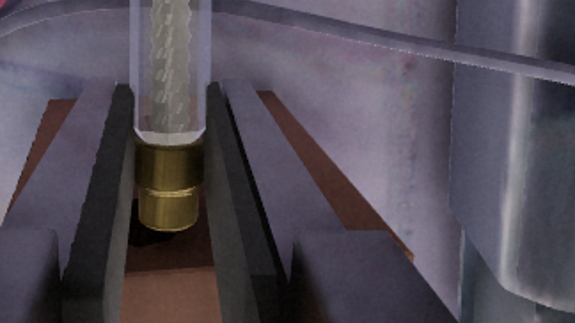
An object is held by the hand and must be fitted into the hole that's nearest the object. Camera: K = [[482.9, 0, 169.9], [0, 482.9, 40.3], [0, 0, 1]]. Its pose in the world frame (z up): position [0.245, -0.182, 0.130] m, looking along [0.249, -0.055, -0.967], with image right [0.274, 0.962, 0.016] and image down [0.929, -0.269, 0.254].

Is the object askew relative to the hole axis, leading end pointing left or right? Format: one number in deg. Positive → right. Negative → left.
-1

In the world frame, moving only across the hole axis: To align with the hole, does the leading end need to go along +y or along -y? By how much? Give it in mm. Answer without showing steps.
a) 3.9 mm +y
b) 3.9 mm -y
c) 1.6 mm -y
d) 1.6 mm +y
b

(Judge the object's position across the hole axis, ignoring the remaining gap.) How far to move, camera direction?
4.8 mm away from the camera.

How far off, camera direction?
4.8 mm too close to the camera.

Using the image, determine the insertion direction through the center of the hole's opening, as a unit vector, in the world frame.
[0.96, -0.27, 0.00]

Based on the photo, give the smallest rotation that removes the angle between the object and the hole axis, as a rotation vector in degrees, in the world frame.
[3, 10, 1]

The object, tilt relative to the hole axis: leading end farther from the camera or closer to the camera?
closer

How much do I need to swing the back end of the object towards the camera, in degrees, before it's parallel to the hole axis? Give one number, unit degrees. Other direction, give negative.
10

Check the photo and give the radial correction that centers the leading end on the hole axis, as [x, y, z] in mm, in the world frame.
[-1.1, -3.9, -4.7]

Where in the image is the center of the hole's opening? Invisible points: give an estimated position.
(143, 220)

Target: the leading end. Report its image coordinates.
(168, 222)

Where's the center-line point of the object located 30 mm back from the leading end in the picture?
(170, 28)

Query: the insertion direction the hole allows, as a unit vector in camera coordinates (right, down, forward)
[0.00, 0.97, 0.25]

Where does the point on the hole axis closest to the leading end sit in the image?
(143, 204)

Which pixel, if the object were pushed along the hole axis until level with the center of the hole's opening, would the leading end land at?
(168, 238)
